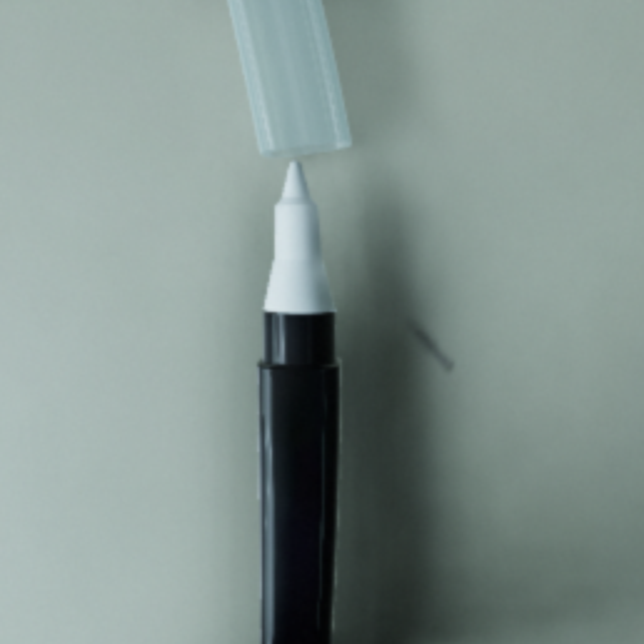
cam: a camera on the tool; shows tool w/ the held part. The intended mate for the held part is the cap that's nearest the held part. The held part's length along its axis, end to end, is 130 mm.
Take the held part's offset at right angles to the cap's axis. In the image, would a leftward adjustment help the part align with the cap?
No
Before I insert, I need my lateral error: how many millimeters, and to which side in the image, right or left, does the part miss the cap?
1.6 mm, left
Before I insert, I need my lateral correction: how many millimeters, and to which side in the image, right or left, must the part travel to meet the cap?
1.6 mm, right
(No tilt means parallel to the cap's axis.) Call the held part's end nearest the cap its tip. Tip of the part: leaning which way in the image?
Right
